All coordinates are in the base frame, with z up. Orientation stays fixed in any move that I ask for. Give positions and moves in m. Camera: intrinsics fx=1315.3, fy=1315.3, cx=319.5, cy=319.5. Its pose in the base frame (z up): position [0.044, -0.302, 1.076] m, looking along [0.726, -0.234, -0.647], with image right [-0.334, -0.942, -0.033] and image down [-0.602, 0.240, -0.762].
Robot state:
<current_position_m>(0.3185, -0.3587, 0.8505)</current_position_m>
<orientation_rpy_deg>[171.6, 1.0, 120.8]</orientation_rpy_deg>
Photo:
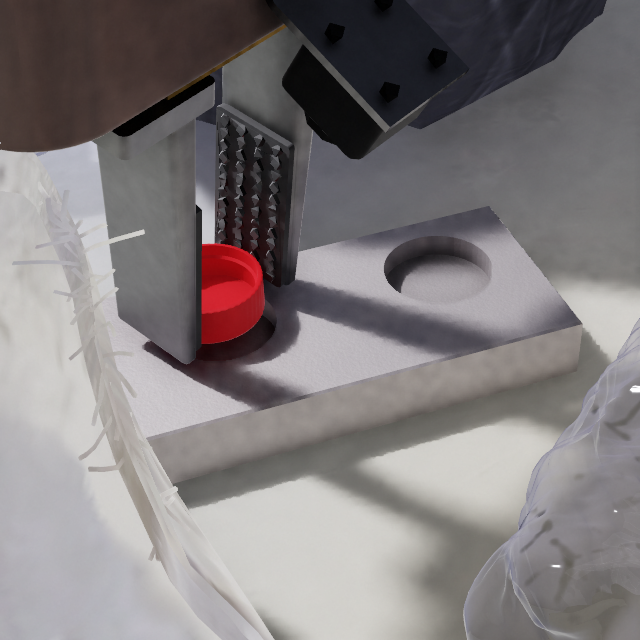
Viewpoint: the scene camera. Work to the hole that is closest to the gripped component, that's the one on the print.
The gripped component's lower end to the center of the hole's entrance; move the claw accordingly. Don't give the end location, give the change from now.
(-0.0033, -0.0016, -0.0029)
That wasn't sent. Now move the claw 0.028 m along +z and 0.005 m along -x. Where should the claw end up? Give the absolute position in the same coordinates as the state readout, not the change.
(0.3135, -0.3587, 0.8785)
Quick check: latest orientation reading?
[171.6, 1.0, 120.8]
